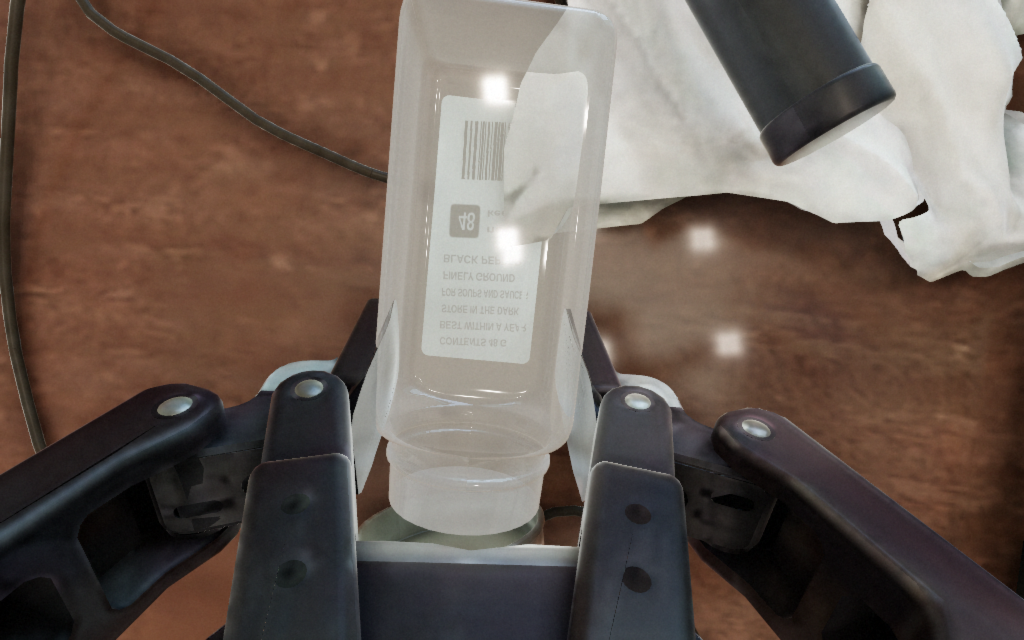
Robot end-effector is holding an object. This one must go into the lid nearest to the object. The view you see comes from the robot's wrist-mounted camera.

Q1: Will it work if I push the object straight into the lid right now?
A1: No. Swing the object's tail end 10° left and 7° farther from the camera, pivoting on its leading end. Move the object 4.1 mm left and 1.9 mm closer to the camera. Then slide it straight in.

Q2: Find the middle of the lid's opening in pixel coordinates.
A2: [450, 522]

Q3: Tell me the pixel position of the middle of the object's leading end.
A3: [464, 497]

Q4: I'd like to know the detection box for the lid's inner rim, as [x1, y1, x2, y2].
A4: [358, 492, 538, 562]

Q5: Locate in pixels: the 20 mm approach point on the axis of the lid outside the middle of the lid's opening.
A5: [442, 438]

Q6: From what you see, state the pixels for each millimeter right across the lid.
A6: 4.2

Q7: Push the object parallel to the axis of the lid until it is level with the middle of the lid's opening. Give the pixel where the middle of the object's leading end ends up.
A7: [466, 516]

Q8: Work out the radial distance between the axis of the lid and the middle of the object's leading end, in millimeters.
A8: 4.5 mm

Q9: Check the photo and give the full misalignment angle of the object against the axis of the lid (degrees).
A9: 12°
